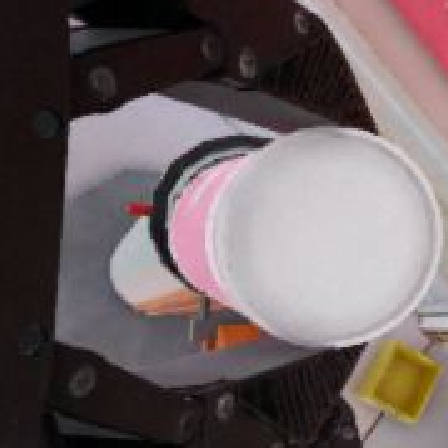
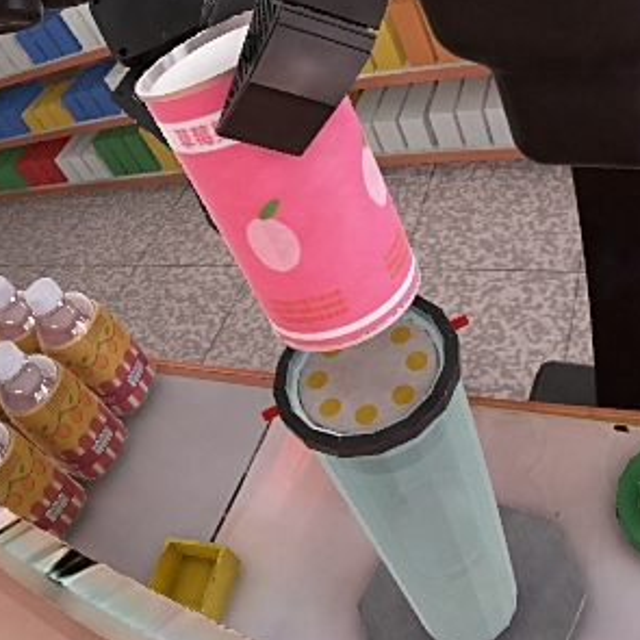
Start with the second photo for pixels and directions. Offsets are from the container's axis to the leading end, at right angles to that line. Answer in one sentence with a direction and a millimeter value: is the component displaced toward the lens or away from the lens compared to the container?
It is displaced 10.2 mm away from the lens.
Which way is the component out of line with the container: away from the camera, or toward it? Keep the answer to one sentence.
It is out of line away from the camera.
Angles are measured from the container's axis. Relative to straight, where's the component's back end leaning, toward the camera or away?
It's leaning away from the camera.
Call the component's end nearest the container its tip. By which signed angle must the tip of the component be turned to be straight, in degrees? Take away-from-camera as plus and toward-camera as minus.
+8°
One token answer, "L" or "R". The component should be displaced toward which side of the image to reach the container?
L
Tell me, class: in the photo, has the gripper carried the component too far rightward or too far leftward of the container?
It has carried it too far rightward.
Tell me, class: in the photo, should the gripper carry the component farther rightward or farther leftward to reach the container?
It should carry it farther leftward.
